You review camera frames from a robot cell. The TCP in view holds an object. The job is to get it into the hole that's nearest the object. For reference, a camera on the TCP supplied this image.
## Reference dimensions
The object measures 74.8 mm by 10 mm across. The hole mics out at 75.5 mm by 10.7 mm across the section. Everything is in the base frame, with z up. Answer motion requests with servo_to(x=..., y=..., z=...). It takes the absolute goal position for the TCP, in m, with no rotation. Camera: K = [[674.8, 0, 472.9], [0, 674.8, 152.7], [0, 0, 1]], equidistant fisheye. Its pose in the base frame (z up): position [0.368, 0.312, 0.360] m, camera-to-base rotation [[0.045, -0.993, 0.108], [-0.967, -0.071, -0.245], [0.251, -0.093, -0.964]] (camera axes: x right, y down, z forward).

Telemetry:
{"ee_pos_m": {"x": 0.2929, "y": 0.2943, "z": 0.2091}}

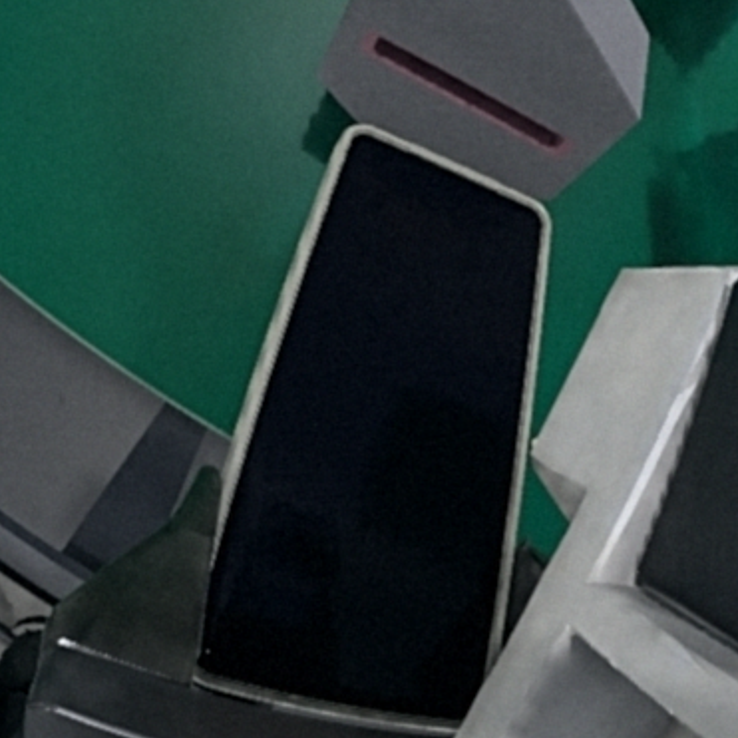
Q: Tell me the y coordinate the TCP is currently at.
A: 0.2943 m
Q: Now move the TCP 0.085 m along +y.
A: servo_to(x=0.2929, y=0.3793, z=0.2091)
